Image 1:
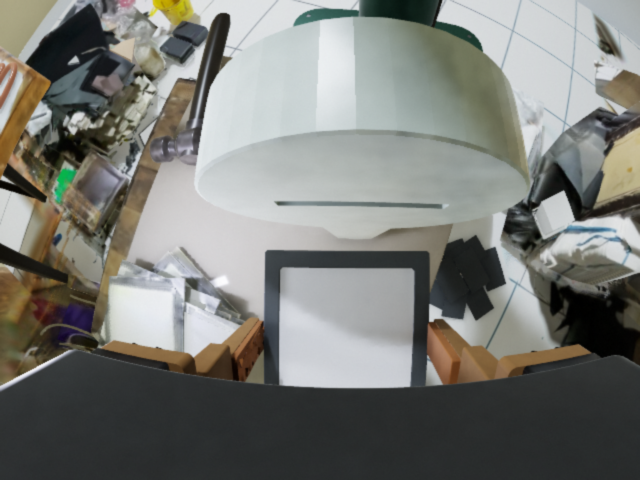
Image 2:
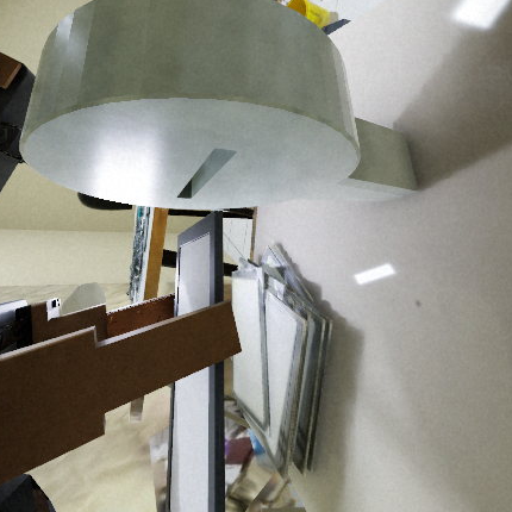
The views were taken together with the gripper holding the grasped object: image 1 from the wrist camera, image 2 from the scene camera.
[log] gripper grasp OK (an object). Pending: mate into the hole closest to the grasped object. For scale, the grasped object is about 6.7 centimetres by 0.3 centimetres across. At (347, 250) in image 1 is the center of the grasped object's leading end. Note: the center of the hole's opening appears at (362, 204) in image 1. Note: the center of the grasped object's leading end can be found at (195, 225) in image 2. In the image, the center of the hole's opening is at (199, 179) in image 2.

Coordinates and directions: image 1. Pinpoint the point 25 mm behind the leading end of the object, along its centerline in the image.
(346, 313)
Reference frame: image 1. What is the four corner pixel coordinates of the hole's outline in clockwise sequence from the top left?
(273, 201), (449, 204), (443, 208), (277, 205)
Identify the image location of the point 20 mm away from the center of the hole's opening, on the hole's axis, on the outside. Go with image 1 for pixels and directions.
(361, 252)
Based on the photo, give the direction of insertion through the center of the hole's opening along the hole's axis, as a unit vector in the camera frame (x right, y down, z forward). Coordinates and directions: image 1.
[0.03, -0.99, 0.12]
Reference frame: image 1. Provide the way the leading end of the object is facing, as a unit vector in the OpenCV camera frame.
[0.02, -0.99, 0.12]
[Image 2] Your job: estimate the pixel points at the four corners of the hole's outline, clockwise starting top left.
(214, 148), (238, 151), (191, 198), (176, 197)
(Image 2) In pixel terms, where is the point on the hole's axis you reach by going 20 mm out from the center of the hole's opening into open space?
(198, 225)
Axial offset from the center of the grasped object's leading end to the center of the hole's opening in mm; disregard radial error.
19.3 mm
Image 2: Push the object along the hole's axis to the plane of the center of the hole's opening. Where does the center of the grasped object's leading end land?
(196, 183)
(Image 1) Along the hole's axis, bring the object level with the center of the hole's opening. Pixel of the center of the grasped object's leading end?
(348, 203)
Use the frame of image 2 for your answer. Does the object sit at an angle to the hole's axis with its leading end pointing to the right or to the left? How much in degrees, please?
0°
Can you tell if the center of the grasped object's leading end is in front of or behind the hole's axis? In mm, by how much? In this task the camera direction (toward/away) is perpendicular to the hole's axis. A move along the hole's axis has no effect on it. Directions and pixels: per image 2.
5.5 mm behind
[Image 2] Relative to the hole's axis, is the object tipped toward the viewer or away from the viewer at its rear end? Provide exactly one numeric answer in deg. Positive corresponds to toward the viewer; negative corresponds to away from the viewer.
1
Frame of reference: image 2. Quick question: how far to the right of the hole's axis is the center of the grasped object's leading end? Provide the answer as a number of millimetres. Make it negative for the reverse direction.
-1.5
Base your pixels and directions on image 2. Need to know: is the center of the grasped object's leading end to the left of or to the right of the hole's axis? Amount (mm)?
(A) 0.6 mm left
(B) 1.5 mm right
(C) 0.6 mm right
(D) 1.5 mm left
D
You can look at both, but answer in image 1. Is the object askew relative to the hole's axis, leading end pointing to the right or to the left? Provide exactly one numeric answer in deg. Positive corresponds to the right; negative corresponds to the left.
-1
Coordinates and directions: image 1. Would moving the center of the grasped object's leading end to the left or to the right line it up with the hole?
Right
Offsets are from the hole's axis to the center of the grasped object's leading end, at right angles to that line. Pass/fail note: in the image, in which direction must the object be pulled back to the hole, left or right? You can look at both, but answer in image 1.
Right
